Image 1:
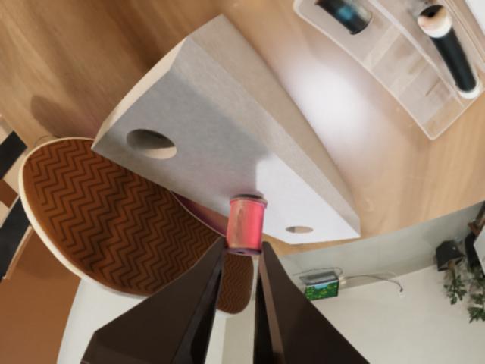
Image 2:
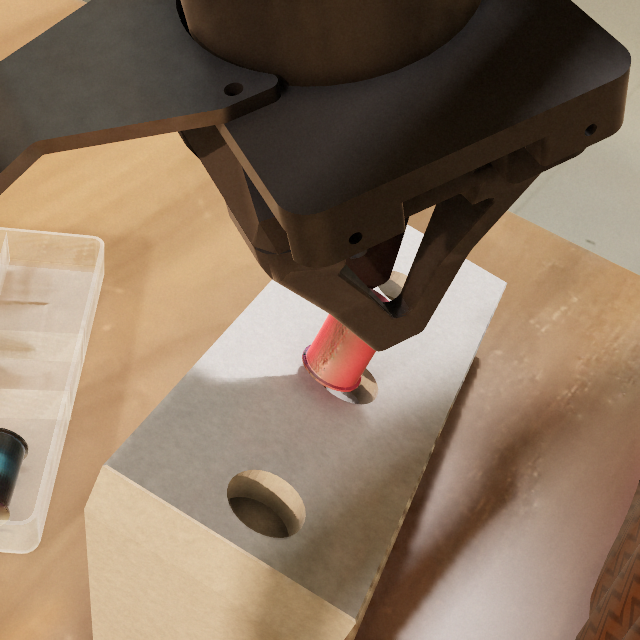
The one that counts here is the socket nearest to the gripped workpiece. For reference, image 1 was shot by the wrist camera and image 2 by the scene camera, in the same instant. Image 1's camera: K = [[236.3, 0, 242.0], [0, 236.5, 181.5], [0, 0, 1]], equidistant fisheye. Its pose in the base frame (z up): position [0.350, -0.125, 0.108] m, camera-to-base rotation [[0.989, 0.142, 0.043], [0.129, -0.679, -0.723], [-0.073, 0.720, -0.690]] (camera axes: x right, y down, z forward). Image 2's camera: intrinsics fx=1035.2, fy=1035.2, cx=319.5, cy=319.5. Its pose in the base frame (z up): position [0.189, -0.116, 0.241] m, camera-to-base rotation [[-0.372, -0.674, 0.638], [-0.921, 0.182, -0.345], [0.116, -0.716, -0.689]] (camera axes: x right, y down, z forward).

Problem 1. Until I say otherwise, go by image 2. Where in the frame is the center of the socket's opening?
[346, 378]

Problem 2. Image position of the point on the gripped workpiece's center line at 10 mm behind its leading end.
[346, 343]

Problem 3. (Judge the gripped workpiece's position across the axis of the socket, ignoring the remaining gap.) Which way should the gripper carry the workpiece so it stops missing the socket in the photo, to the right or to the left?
It should carry it to the right.

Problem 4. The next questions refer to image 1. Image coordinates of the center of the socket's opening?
[248, 201]

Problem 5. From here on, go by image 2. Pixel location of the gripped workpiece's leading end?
[330, 369]

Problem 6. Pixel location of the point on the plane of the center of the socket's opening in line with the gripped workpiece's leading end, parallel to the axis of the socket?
[325, 379]

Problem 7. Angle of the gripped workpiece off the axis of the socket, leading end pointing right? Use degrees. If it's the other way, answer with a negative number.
-1

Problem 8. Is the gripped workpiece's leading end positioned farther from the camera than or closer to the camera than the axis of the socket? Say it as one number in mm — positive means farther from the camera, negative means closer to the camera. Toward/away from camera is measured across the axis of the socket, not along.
-5.6

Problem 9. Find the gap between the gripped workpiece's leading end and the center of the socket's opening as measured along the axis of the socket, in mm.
3.9

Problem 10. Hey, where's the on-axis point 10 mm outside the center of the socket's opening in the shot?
[361, 352]

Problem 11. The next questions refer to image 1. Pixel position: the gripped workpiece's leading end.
[248, 203]

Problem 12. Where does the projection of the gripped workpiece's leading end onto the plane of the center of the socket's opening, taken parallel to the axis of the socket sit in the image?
[249, 196]

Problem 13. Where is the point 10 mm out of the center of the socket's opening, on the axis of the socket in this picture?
[246, 220]

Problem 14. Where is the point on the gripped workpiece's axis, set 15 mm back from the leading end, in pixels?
[244, 233]
